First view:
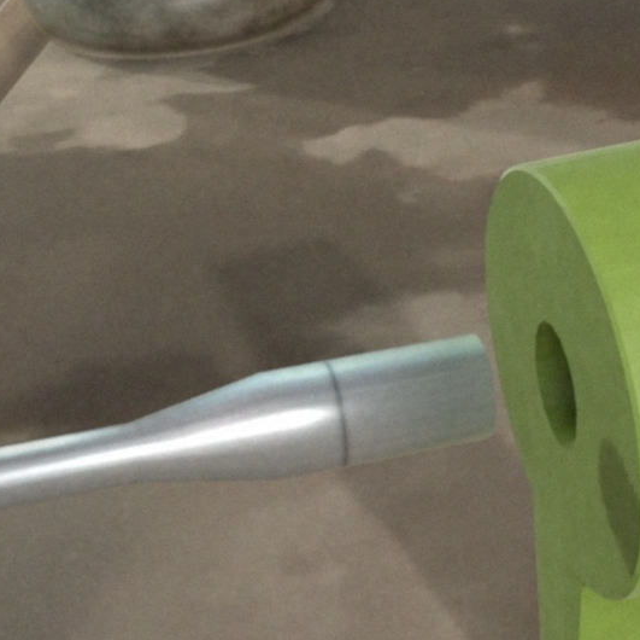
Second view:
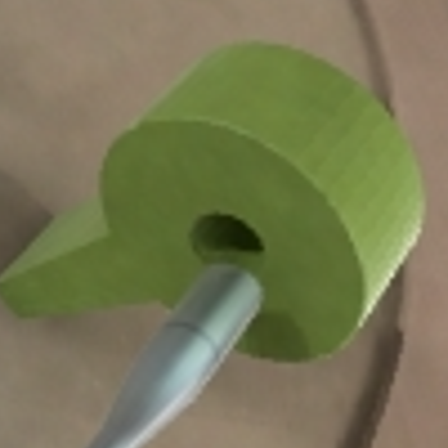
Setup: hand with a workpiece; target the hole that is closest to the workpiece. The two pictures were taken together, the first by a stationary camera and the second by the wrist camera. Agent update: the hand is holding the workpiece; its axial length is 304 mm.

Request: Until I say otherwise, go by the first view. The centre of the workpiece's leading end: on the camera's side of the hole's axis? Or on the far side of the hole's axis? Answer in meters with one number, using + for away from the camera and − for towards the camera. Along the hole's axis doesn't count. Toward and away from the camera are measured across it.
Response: -0.0067
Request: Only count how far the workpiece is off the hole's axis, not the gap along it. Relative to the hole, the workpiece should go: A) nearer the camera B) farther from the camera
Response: B
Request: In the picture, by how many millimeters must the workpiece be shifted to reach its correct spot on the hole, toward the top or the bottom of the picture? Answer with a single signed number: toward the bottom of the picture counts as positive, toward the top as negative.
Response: +2.4 mm
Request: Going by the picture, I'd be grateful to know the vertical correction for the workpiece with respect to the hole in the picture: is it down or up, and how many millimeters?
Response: Down, 2.4 mm
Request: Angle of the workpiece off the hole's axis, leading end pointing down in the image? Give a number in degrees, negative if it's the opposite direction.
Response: 1
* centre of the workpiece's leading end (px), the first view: [482, 385]
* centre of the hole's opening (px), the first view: [555, 385]
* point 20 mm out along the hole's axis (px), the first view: [423, 416]
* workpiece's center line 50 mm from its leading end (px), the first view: [119, 464]
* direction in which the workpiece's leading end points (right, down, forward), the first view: [0.95, -0.21, 0.24]
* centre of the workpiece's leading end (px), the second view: [231, 289]
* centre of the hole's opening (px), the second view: [227, 246]
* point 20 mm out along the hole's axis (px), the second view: [182, 301]
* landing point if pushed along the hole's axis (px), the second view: [257, 255]
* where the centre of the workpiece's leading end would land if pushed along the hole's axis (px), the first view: [564, 366]
